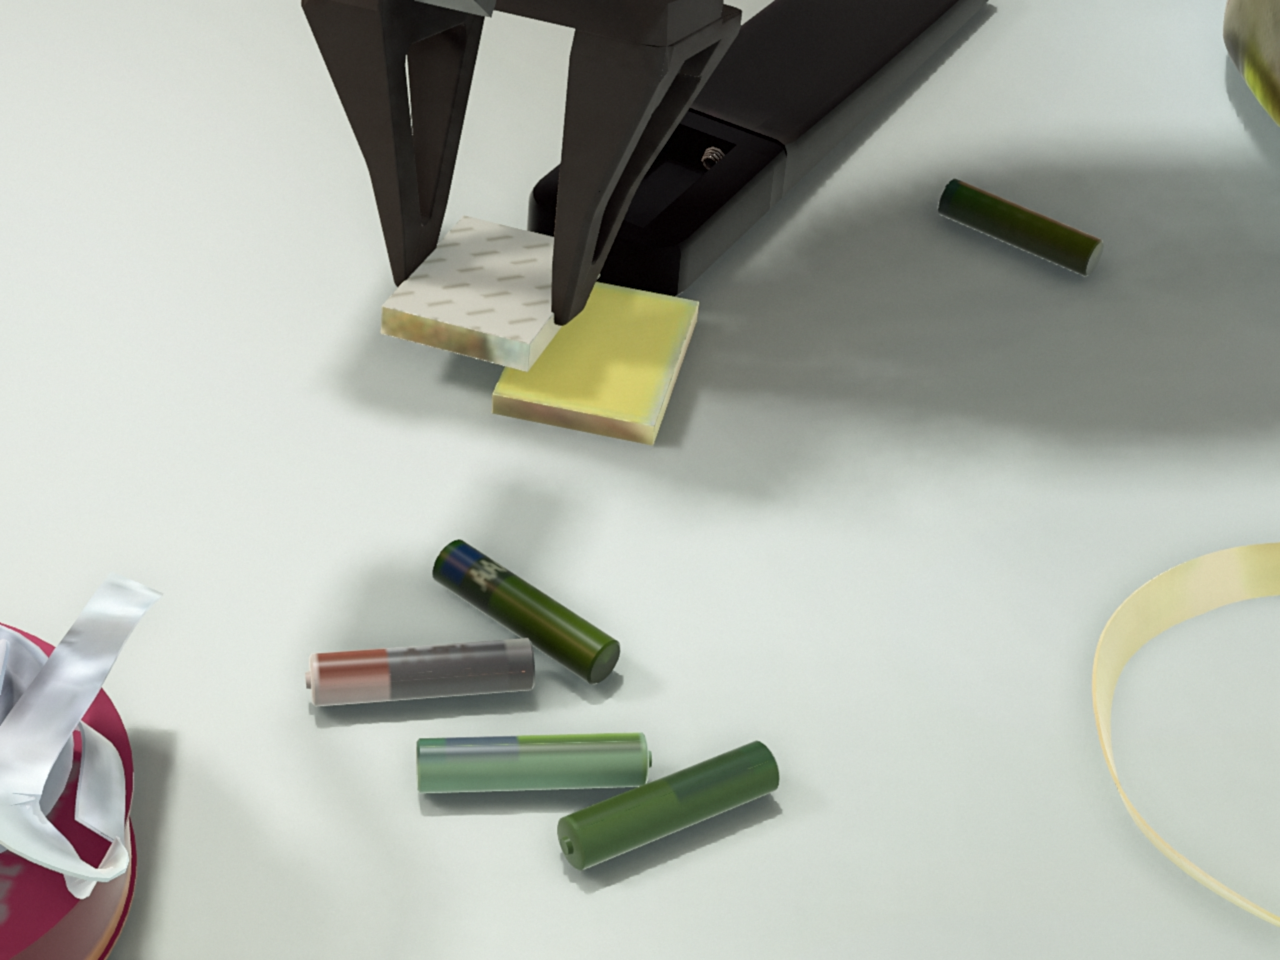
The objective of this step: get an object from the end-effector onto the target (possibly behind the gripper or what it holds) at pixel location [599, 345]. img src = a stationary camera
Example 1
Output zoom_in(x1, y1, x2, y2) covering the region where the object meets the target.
zoom_in(0, 0, 740, 740)
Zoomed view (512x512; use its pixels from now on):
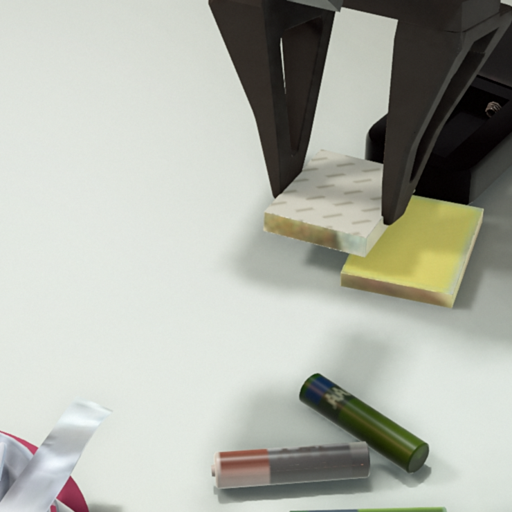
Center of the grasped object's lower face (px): [341, 210]
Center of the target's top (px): [414, 239]
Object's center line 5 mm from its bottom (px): [342, 197]
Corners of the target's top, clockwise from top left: [378, 189], [483, 209], [453, 293], [341, 271]
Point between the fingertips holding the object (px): [338, 208]
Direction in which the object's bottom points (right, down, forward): [-0.10, 0.82, 0.56]
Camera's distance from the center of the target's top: 52.5 cm
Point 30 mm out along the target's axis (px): [420, 165]
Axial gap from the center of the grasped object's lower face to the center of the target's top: 3.7 mm
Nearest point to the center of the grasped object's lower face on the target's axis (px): [415, 230]
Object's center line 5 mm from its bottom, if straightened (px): [341, 198]
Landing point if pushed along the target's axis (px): [341, 219]

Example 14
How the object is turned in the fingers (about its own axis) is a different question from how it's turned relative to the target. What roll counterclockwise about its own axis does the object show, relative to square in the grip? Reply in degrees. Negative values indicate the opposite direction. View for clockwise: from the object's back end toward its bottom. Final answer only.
1

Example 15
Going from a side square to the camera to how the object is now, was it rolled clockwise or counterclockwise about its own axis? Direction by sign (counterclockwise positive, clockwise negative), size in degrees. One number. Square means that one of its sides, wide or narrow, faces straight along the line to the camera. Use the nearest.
-19

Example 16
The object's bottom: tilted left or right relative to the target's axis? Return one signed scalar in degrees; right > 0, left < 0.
-1

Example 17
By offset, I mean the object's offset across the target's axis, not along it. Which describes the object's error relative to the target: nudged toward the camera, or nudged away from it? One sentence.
It's nudged away from the camera.

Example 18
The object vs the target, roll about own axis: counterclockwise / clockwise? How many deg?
6° clockwise

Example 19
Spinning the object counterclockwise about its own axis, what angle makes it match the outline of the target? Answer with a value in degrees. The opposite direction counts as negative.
6

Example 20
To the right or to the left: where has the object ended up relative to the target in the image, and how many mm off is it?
To the left, 25.4 mm

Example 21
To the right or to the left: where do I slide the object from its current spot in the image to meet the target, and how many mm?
To the right, 25.4 mm
